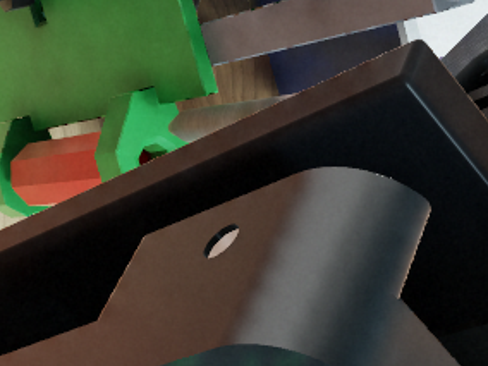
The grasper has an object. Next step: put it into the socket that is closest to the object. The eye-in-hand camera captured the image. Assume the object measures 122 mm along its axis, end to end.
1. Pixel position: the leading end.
(172, 127)
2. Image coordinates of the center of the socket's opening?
(157, 160)
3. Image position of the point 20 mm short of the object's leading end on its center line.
(228, 120)
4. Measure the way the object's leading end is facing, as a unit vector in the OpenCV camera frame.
[-0.56, 0.03, 0.83]
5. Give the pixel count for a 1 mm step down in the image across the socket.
5.2
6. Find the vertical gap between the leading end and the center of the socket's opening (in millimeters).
7.8 mm
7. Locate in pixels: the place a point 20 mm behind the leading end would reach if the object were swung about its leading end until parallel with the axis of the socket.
(226, 118)
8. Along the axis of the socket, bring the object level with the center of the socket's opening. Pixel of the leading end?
(153, 130)
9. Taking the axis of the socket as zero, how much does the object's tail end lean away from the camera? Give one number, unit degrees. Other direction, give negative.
1
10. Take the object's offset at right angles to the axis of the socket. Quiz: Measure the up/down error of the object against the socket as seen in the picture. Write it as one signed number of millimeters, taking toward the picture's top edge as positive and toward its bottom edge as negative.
+5.8 mm
